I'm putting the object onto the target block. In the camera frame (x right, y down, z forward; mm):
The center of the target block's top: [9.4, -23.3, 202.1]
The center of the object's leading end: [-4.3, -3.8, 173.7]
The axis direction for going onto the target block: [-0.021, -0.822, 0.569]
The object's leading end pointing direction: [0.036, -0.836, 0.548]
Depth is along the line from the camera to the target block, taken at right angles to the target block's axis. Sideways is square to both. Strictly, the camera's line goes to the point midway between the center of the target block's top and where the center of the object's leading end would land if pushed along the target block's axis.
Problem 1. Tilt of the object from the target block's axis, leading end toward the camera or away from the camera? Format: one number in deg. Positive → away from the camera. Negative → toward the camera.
-1
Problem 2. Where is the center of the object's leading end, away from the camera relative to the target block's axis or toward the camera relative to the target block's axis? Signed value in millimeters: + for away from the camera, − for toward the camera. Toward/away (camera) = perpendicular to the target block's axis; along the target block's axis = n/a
-12.8
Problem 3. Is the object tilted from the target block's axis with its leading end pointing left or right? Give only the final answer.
right
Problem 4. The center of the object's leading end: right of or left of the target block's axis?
left
